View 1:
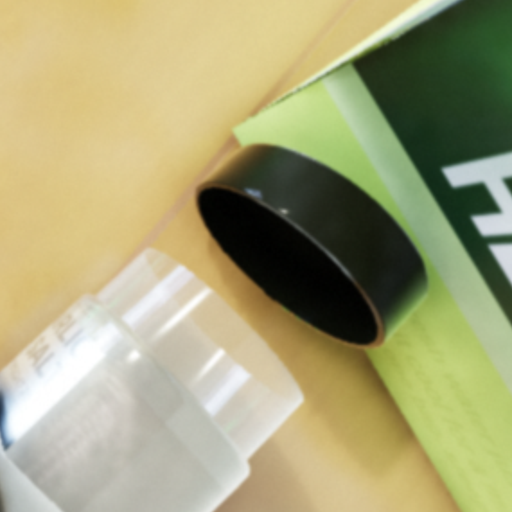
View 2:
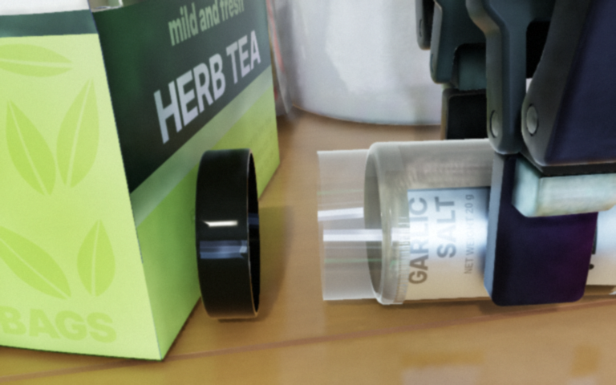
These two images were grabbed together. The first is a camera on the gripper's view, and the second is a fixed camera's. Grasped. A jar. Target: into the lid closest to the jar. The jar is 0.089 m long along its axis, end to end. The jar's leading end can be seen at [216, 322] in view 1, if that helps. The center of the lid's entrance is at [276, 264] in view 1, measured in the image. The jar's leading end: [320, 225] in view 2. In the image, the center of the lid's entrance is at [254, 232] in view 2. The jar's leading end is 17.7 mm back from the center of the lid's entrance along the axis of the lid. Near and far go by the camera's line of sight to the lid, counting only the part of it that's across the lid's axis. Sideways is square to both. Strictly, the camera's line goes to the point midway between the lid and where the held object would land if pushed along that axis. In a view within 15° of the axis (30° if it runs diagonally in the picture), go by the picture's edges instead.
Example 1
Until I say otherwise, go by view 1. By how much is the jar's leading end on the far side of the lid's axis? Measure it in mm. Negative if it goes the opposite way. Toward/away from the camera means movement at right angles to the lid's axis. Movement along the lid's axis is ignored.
-2.1

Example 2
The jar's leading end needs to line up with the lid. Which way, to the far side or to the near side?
far side

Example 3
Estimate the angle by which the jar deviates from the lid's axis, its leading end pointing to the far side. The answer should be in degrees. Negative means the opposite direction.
0

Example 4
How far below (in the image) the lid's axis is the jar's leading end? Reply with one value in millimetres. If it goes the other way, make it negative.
-0.3

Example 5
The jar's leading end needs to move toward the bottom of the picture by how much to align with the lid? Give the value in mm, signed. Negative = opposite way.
0.3
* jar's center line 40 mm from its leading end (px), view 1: [65, 470]
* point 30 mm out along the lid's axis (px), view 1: [172, 368]
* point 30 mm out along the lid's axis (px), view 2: [365, 227]
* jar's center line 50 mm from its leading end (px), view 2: [506, 217]
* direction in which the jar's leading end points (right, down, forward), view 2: [-1.00, 0.04, -0.01]
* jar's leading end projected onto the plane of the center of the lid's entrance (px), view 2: [253, 227]
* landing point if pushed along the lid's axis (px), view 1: [277, 261]

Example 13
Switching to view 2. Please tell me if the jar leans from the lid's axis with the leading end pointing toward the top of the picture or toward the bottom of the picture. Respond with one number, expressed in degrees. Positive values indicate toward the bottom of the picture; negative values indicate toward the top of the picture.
0
